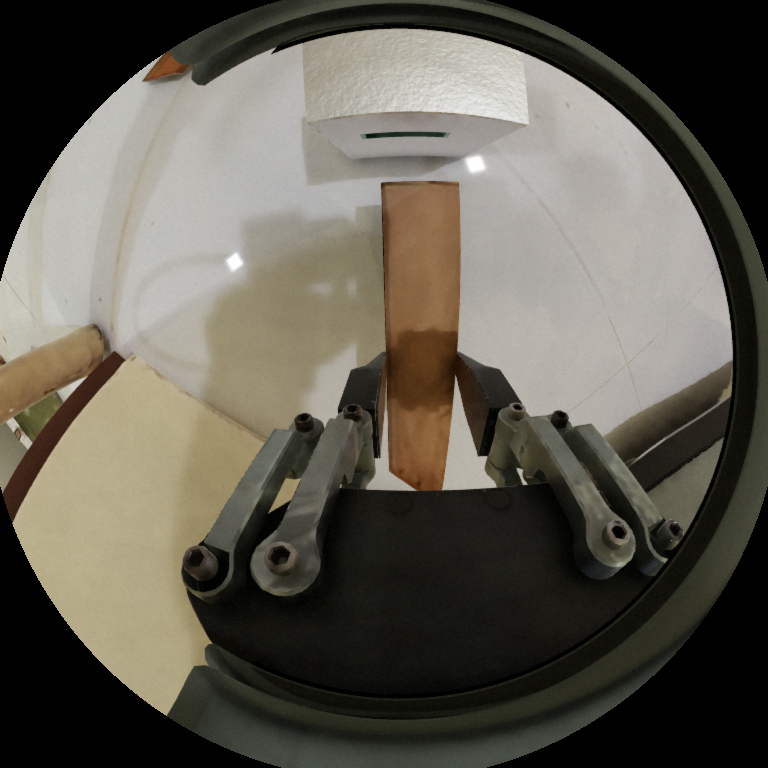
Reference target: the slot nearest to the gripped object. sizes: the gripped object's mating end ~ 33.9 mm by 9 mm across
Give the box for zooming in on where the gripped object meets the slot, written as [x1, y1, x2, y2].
[120, 0, 560, 440]
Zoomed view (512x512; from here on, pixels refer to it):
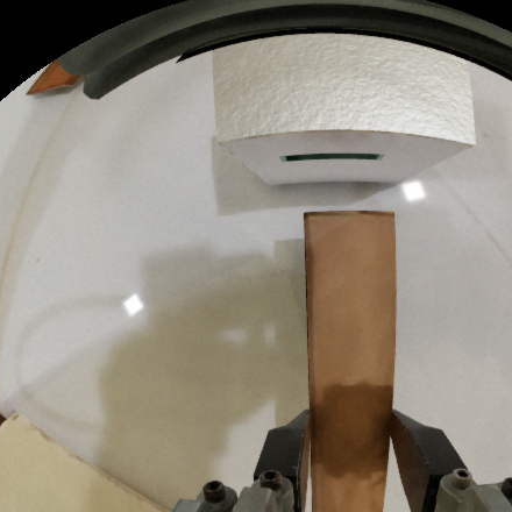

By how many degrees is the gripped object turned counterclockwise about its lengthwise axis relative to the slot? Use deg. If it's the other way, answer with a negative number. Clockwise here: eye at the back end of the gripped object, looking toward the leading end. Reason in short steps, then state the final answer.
Across its leading end, its midline runs from (304, 212) to (391, 214)
Matched to the slot, that would run from (304, 212) to (392, 214)
So it's rolled about 2° clockwise
Answer: -2

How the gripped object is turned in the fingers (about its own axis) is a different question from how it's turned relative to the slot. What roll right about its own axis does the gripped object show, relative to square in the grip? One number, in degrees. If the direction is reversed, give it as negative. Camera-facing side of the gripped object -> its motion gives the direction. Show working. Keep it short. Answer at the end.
Across its leading end, its midline runs from (304, 212) to (391, 214)
Square in the fingers, that would run from (304, 212) to (392, 214)
So it's rolled about 2° right
Answer: 2

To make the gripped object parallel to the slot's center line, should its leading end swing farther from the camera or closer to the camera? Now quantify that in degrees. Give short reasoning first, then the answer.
If it were straight, the gripped object would be seen about 86° from end-on
It's seen about 72° from end-on
Its back end leans 86 - 72 = 14° closer to the camera, so its leading end points farther from the camera
Answer: closer, 14 deg

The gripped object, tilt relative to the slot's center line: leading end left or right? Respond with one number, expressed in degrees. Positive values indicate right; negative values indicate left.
0

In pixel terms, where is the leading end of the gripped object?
(348, 212)

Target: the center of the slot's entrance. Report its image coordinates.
(331, 156)

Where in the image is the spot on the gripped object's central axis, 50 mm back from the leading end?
(351, 335)

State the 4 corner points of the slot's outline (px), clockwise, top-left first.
(284, 156), (380, 154), (376, 159), (286, 161)

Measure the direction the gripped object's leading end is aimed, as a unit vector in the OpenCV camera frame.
[-0.03, -0.91, -0.41]

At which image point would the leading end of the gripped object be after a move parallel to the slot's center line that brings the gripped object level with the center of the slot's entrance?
(345, 155)

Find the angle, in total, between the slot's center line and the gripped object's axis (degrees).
14 deg
